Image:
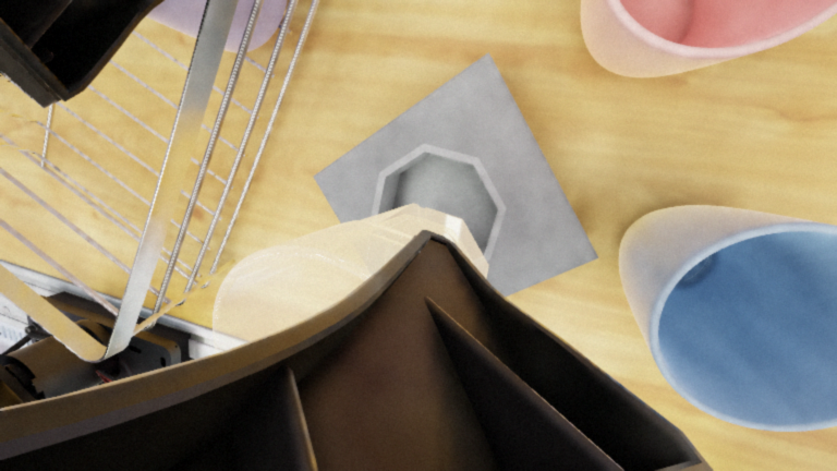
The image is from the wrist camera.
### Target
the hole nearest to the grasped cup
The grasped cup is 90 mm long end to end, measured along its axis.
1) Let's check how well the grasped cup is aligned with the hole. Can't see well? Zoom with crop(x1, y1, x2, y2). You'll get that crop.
crop(280, 40, 610, 370)
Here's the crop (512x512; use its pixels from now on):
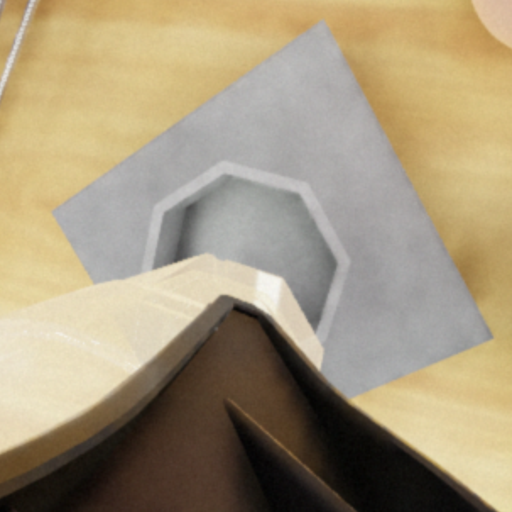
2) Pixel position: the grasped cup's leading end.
(223, 351)
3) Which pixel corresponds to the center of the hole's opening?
(238, 272)
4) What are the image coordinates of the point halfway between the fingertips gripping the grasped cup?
(108, 426)
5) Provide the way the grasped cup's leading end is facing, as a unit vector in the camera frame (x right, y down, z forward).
[0.35, -0.30, 0.89]
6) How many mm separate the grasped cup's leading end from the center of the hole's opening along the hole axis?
33.7 mm
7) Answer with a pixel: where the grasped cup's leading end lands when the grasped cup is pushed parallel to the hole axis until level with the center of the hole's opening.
(246, 323)
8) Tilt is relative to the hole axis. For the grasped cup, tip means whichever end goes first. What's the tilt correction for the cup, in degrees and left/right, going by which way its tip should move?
5° left
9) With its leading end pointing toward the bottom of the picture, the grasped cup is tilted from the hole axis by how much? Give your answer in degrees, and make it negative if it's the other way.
-4
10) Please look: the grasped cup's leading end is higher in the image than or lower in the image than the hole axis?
Lower
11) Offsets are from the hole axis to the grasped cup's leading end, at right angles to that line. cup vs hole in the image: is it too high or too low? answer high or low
low
